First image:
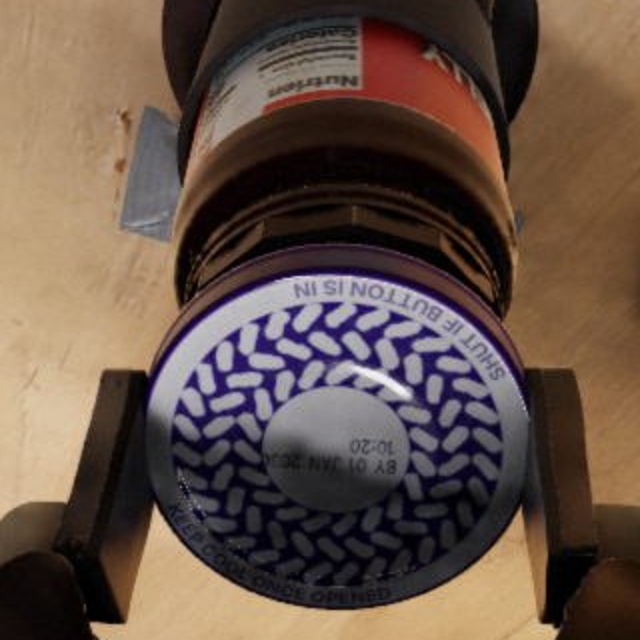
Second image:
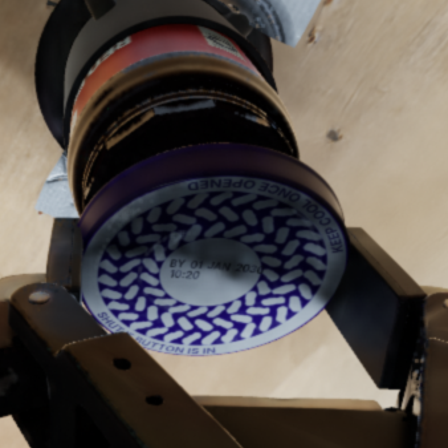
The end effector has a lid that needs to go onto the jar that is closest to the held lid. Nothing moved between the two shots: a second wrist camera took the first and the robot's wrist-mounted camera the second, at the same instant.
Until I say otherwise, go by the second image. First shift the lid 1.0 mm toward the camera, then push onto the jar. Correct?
Not yet. Swing the lid's rear end 5° right and 15° toward the camera, pivoting on its leading end. Then make that move, and push it straight on.

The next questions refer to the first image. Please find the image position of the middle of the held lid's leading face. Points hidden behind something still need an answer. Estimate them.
(337, 426)

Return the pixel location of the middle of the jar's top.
(341, 359)

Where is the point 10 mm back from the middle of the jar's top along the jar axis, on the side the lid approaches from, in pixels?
(341, 396)

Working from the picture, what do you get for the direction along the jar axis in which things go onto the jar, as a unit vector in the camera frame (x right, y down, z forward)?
[0.03, -0.67, 0.74]

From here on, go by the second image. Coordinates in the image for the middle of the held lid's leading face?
(205, 248)

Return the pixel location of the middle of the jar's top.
(194, 212)

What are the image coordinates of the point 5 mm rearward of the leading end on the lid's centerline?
(208, 263)

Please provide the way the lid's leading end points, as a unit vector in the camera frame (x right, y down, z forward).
[0.01, -0.69, 0.72]

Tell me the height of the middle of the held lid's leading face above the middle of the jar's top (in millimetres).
18.3 mm

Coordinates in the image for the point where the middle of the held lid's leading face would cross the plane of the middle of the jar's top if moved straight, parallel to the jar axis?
(196, 214)

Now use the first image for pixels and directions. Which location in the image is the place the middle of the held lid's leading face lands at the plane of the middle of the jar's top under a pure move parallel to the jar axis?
(338, 356)

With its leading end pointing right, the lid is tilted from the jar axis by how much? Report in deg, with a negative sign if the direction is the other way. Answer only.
1

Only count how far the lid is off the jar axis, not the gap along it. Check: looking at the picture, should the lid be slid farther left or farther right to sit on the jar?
Farther right

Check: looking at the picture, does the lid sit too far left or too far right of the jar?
Too far left

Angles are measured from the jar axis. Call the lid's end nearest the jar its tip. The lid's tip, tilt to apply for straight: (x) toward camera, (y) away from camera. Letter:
x

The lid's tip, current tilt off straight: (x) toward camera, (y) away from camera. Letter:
y

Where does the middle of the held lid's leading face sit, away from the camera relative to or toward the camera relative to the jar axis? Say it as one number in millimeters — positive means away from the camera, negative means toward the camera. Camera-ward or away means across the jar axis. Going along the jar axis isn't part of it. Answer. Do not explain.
-0.8

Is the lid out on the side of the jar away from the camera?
No
